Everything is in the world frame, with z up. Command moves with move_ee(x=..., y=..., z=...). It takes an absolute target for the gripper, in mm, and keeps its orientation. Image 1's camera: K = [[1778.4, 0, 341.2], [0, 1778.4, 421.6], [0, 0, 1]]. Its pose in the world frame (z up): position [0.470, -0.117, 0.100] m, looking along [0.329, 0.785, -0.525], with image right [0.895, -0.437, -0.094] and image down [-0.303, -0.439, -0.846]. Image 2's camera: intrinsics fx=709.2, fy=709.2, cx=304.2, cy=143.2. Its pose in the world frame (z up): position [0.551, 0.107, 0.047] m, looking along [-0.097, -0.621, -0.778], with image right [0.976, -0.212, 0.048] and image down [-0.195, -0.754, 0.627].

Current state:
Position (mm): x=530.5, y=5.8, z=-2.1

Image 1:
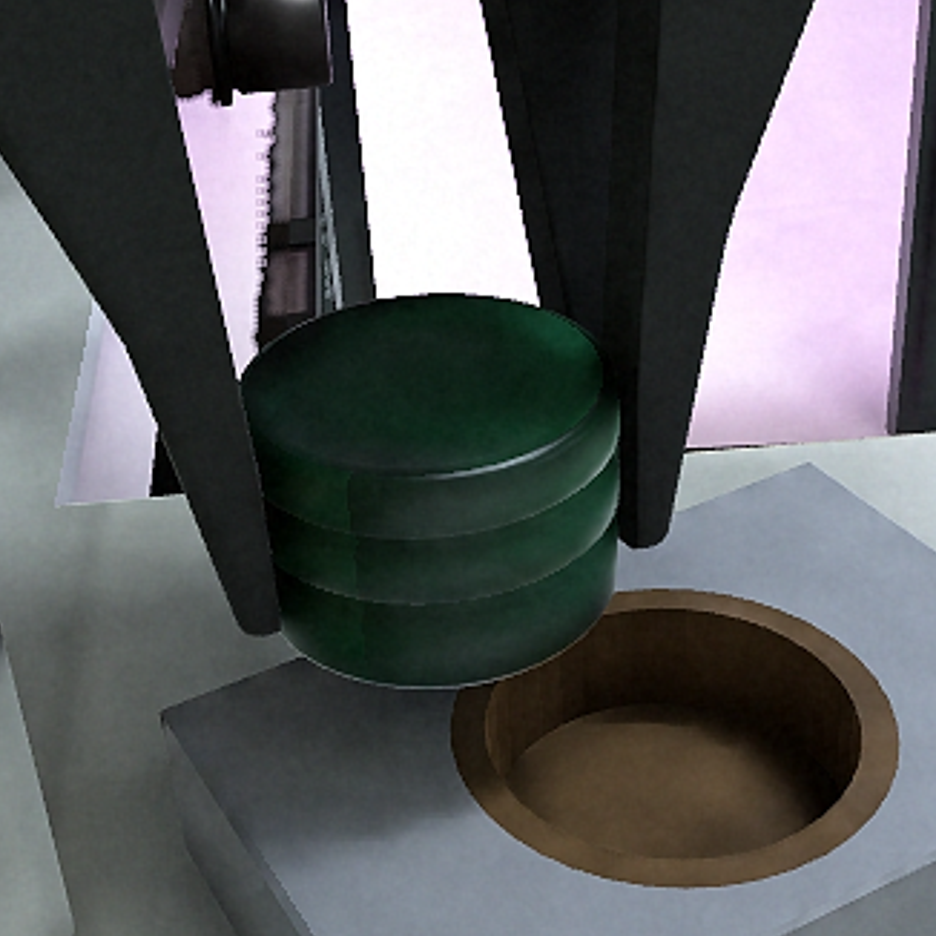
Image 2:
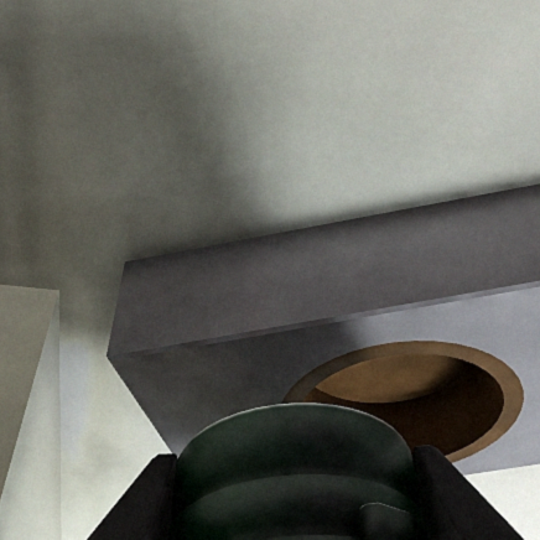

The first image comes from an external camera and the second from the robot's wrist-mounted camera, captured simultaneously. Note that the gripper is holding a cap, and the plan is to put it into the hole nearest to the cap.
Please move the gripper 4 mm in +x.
move_ee(x=534.5, y=5.8, z=-2.1)

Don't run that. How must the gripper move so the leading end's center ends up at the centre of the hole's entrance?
move_ee(x=546.4, y=-10.0, z=-16.4)
